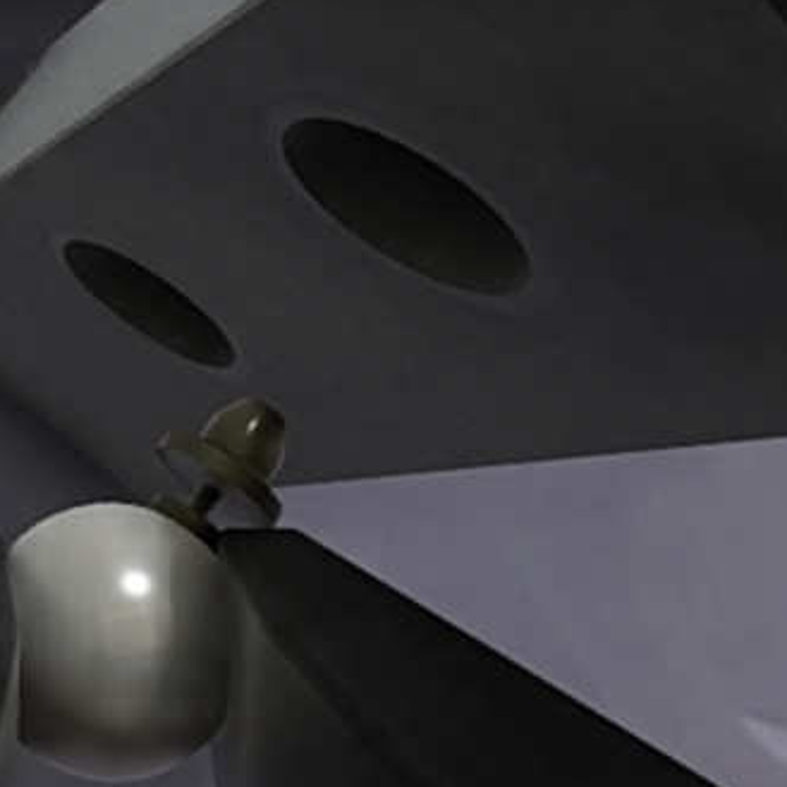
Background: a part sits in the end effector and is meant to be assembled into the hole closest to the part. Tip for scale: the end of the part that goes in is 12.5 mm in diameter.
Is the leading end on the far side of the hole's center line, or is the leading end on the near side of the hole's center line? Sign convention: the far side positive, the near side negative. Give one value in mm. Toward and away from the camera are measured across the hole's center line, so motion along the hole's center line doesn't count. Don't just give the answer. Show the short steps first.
Leading end at (268, 408), hole at (403, 208)
Gap along the axis ≈ 14.8 mm
Pushed straight in, it lands at (421, 179)
Its miss has a component of 33.9 px to the near side
Scale that way ≈ 7.17 px/mm
Offset = 33.9 / 7.17 = 4.7 mm
=> -4.7
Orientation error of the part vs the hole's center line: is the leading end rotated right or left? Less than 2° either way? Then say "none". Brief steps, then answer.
Leading end at (268, 408)
20 mm back along its center line: (39, 744)
If it were straight, that would be at (43, 747)
The difference has a component of 4.2 px left
At about 21.62 px/mm, that's 4.2 / 21.62 = 0.2 mm
Its tail end leans asin(0.2 / 20) = 1° that way, so its leading end points right
=> none
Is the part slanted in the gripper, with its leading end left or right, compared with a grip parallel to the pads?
right
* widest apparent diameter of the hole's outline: 287 px
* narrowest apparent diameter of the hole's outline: 105 px
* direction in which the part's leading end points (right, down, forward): [0.59, -0.76, 0.28]
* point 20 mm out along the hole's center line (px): (201, 511)
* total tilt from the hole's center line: 1°
